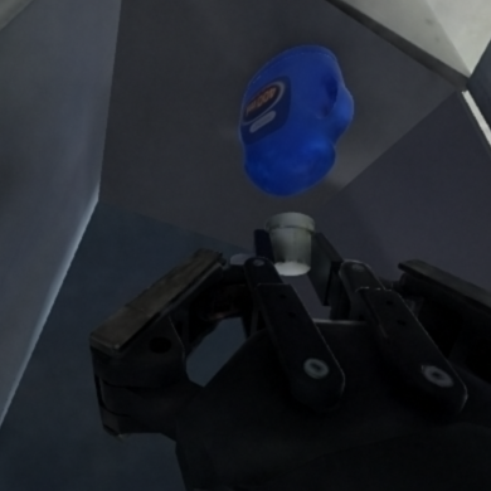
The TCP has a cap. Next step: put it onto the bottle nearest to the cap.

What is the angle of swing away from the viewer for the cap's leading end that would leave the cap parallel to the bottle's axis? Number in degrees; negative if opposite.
8
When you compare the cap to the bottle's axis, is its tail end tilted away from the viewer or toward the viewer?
Away
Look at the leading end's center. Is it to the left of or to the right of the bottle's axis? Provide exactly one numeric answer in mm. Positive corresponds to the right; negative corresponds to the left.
-2
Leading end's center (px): [288, 224]
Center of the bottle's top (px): [292, 185]
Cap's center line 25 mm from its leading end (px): [290, 269]
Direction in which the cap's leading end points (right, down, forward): [0.08, -0.90, 0.43]
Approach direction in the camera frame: [0.12, -0.83, 0.54]
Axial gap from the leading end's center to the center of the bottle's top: 28 mm
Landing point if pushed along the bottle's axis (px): [288, 185]
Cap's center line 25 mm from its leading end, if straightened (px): [289, 266]
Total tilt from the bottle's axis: 8°
